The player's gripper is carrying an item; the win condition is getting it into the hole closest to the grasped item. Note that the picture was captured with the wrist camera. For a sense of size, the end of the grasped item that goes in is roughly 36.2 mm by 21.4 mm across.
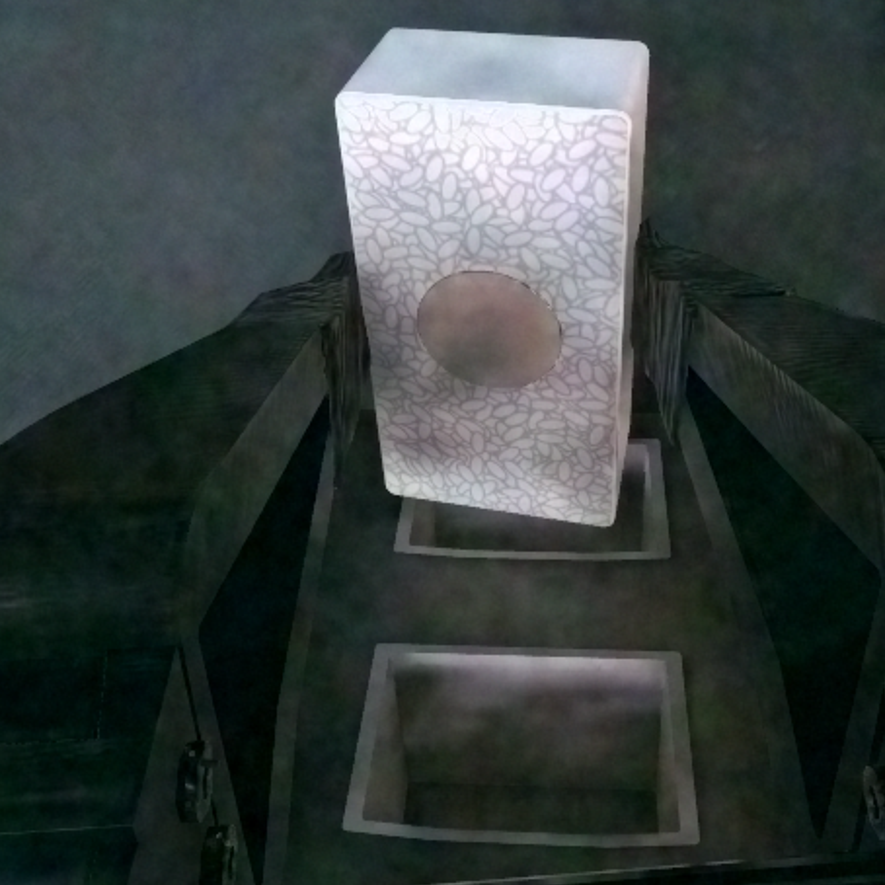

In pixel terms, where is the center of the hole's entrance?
[533, 493]
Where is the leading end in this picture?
[511, 462]
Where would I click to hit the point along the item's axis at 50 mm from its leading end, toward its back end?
[500, 201]
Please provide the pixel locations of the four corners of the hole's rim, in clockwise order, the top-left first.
[426, 440], [647, 444], [656, 554], [407, 548]
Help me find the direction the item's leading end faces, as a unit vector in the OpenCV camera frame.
[0.03, 0.85, 0.53]
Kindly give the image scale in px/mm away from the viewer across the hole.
4.7
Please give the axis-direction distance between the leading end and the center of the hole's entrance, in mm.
4.5 mm
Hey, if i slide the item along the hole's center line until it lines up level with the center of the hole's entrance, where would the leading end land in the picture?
[512, 482]
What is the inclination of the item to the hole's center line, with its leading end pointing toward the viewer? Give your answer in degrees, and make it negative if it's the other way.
-1
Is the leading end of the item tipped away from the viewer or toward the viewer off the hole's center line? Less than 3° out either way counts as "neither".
neither
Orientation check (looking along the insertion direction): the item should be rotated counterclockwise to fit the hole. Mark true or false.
True
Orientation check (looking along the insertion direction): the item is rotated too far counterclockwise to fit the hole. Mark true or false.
False
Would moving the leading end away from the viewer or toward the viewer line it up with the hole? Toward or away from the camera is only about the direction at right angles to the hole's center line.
toward
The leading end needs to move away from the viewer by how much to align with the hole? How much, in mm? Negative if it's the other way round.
-2.6
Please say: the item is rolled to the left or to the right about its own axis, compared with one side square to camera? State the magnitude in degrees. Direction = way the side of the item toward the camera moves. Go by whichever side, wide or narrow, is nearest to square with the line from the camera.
left, 14°
